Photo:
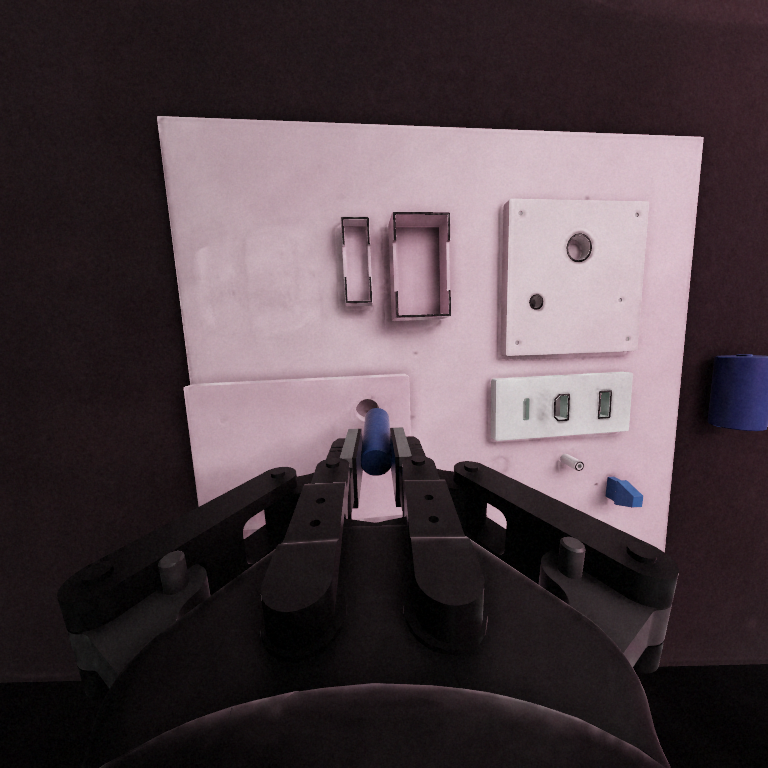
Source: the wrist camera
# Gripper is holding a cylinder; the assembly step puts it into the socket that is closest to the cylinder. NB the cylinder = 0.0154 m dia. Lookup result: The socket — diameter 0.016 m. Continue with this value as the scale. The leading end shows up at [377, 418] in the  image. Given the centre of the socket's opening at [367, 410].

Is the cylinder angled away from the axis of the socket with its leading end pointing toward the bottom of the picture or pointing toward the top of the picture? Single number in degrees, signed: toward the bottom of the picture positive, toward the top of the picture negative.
-11
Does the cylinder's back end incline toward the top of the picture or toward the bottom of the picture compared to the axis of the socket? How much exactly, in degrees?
11° down
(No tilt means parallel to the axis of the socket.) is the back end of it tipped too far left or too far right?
left
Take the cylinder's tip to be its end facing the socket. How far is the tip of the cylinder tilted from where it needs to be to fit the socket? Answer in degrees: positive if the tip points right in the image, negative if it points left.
+5°
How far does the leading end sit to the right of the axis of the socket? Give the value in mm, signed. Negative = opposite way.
5
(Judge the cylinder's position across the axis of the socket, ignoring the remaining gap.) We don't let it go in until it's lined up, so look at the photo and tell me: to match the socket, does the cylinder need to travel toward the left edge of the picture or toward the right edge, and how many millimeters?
Toward the left edge, 5 mm
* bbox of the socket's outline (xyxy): [356, 399, 379, 421]
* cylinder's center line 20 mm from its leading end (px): [376, 433]
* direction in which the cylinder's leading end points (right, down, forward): [-0.01, -0.31, 0.95]
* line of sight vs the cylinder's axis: 25°
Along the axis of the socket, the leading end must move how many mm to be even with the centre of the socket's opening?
Unclear from nearly end-on: roughly 6 to 28 mm. A look from the side would settle it.
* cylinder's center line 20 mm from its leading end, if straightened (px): [380, 427]
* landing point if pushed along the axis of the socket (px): [374, 410]
